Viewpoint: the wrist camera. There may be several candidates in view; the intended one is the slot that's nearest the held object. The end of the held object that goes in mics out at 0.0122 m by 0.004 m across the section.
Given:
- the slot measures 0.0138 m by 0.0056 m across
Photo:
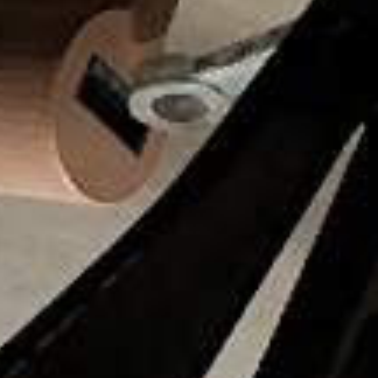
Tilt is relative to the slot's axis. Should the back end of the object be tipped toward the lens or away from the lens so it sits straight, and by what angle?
Away from the lens, 6°
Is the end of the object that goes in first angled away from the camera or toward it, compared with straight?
away
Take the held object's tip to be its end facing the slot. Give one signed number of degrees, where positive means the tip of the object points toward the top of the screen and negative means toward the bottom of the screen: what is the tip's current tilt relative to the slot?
-20
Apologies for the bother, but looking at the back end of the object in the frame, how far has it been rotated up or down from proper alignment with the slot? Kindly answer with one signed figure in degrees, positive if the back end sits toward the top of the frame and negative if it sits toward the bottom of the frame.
+20°
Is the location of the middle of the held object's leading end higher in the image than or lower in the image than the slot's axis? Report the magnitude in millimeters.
0.0 mm
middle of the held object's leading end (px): [143, 108]
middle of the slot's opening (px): [117, 106]
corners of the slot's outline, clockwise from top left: [96, 58], [150, 113], [136, 151], [80, 98]
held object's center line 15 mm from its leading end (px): [237, 72]
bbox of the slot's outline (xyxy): [80, 58, 150, 151]
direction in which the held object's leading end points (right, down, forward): [-0.83, 0.29, 0.48]
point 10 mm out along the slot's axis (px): [183, 112]
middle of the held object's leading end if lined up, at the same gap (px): [143, 108]
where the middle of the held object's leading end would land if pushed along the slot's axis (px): [117, 106]
